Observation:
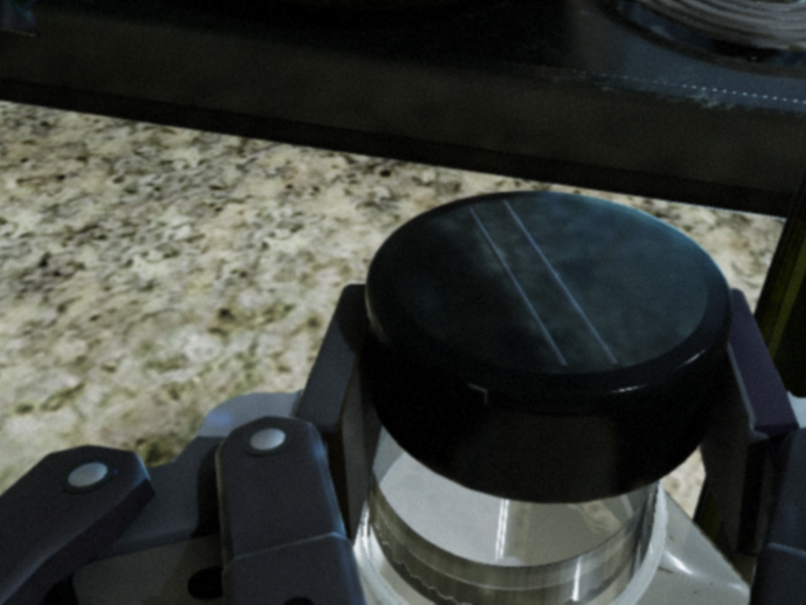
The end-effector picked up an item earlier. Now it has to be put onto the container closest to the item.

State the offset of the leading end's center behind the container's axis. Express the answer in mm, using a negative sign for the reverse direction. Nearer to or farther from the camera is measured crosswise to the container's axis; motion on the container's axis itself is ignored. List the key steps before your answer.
Leading end at (541, 373), container at (512, 433)
Gap along the axis ≈ 8.9 mm
Pushed straight on, it lands at (537, 409)
Its miss has a component of 26.7 px away from the viewer
Scale that way ≈ 4.91 px/mm
Offset = 26.7 / 4.91 = 5.4 mm
So: 5.4
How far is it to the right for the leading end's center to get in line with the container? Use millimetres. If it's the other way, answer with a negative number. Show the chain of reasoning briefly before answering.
Leading end at (541, 373), container at (512, 433)
Gap along the axis ≈ 8.9 mm
Pushed straight on, it lands at (537, 409)
Its miss has a component of 22.7 px to the right
Scale that way ≈ 6.08 px/mm
Offset = 22.7 / 6.08 = 3.7 mm
So: -3.7
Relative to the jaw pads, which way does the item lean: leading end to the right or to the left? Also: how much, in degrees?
left, 2 degrees
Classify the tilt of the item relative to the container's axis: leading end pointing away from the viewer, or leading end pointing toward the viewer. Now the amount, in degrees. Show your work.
Leading end at (541, 373)
10 mm back along its center line: (545, 323)
If it were straight, that would be at (545, 330)
The difference has a component of 7.4 px away from the viewer
At about 4.68 px/mm, that's 7.4 / 4.68 = 1.6 mm
Its tail end leans asin(1.6 / 10) = 9° that way, so its leading end points toward the viewer
So: toward, 9 degrees
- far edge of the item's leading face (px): (548, 279)
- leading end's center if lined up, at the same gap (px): (515, 397)
